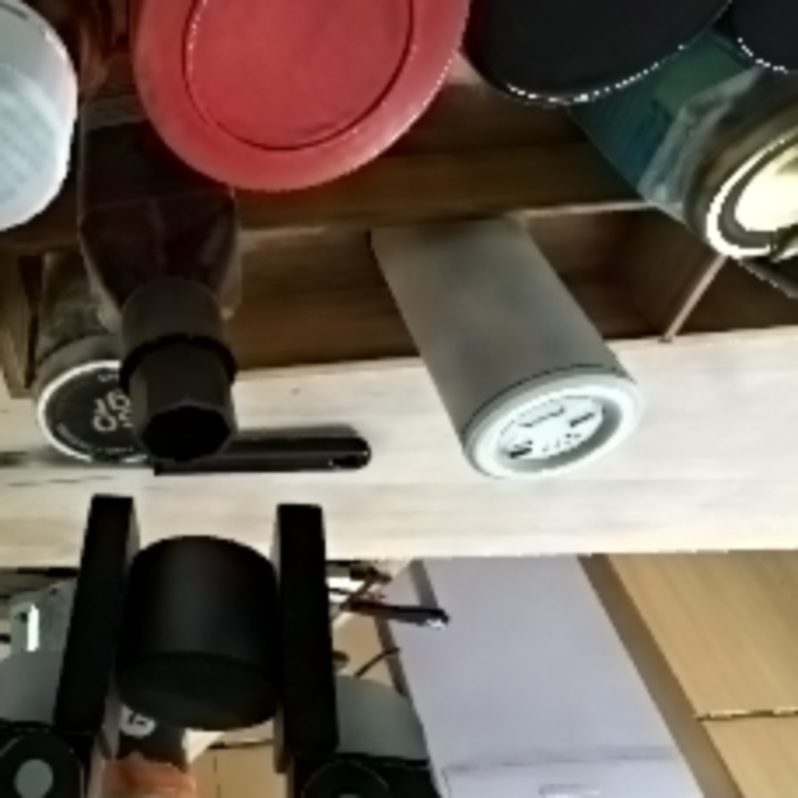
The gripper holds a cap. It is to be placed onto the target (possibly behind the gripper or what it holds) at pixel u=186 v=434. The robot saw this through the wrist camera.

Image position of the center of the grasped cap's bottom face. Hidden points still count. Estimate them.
(203, 579)

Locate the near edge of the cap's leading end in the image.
(198, 535)

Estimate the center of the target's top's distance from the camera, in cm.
14.4 cm

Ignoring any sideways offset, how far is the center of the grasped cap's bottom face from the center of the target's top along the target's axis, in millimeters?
32 mm

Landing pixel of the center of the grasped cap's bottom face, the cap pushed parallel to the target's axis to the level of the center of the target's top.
(185, 433)

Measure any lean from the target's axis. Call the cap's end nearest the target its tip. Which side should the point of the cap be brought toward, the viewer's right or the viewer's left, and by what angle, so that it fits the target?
The viewer's left, 9°

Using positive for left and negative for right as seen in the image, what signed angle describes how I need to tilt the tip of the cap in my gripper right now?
9°

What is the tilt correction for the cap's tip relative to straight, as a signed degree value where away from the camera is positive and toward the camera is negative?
-5°

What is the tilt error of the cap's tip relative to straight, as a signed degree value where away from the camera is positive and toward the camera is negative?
+5°
